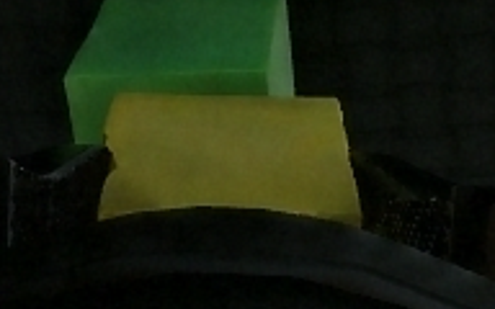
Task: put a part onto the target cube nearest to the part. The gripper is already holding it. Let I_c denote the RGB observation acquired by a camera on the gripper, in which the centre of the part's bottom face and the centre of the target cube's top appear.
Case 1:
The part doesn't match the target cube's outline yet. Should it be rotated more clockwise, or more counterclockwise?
It should be rotated more counterclockwise.
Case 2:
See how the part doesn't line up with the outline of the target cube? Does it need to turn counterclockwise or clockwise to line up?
counterclockwise
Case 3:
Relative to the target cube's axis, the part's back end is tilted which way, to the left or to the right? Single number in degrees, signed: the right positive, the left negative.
4.3
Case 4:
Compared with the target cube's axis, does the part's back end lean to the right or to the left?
right
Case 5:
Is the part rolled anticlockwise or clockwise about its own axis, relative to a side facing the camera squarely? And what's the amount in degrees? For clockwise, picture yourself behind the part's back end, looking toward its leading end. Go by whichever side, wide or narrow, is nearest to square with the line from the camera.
clockwise, 0.5°
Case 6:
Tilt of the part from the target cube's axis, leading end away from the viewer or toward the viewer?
away
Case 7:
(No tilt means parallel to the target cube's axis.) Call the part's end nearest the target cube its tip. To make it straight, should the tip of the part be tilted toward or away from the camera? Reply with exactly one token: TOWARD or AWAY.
TOWARD
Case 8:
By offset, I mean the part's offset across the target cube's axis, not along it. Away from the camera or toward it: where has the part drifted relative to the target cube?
Toward it
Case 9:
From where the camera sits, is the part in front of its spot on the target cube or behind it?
in front
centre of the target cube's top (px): (175, 161)
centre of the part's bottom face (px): (225, 187)
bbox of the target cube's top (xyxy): [59, 72, 284, 241]
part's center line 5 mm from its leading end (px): (224, 203)
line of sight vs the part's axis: 29.4°
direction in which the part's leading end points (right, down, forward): [-0.02, -0.28, 0.96]
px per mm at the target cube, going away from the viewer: 4.8
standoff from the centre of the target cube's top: 9.6 mm
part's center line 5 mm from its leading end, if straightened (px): (221, 207)
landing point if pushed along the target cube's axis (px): (231, 151)
